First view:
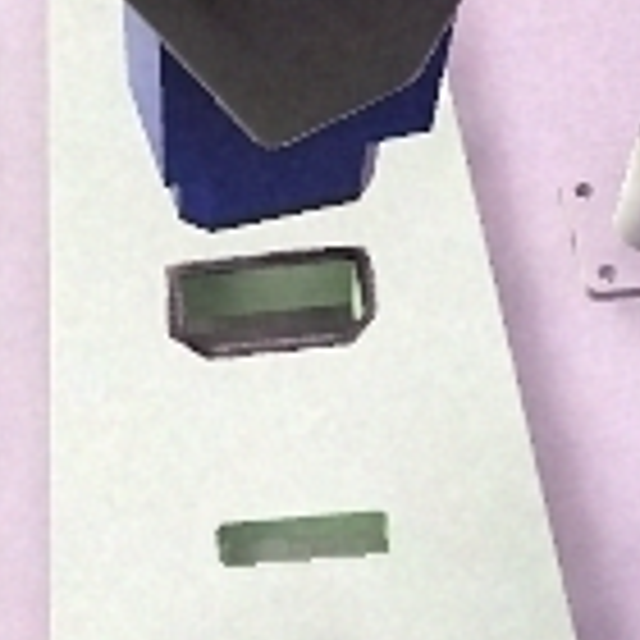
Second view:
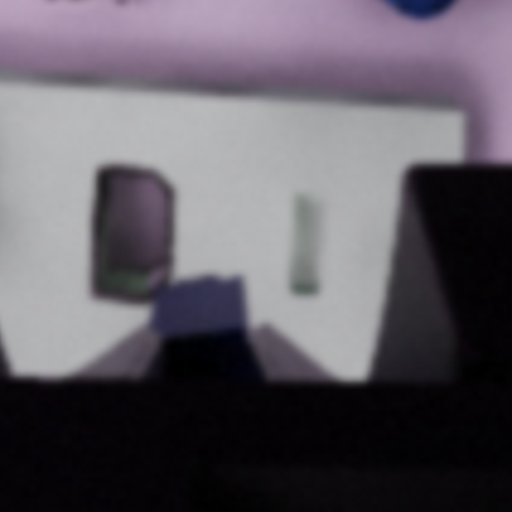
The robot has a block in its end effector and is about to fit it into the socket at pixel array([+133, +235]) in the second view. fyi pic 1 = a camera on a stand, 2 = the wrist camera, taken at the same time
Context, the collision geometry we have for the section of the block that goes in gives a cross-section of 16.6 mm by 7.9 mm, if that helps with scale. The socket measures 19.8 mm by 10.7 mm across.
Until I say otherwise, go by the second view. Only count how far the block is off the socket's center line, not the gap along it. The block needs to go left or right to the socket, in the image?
Left
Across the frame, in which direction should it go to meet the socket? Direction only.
left
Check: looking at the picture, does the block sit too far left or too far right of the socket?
Too far right
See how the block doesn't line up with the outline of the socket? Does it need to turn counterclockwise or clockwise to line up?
clockwise
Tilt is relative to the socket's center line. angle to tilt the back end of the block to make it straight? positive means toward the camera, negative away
-4°
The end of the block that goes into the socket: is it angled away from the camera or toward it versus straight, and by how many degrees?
Away from the camera, 4°
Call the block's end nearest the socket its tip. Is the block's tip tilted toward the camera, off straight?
No.
